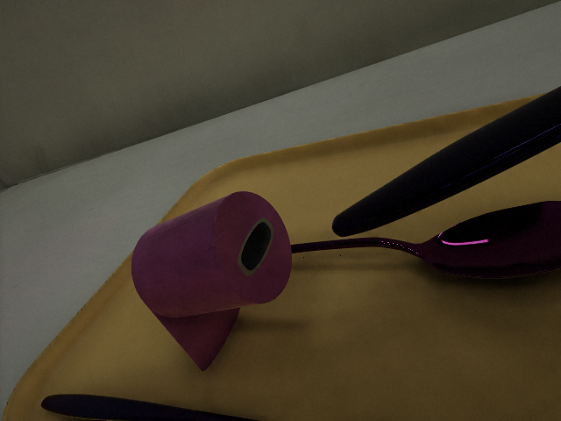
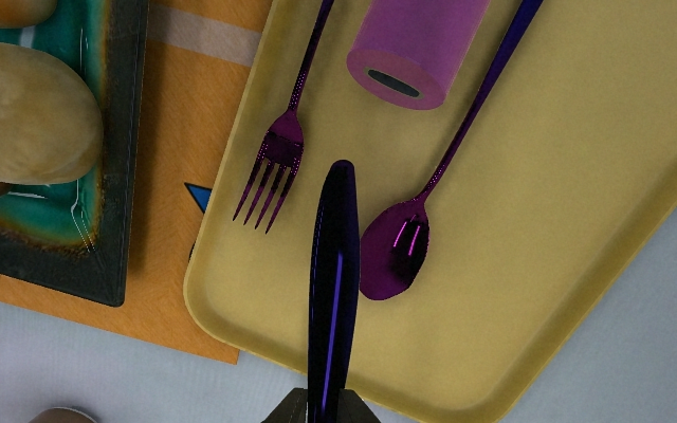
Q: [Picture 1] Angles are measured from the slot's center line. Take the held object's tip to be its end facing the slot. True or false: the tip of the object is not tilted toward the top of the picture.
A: True
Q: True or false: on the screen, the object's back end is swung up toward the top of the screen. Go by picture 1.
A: True
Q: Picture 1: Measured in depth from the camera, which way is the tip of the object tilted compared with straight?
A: Toward the camera
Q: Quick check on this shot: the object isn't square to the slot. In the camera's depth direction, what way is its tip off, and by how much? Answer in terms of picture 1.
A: Toward the camera, 16°
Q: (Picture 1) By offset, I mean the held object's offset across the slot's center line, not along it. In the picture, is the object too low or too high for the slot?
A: It's too low in the picture.
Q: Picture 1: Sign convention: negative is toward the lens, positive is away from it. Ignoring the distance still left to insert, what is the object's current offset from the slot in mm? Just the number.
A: -5.0
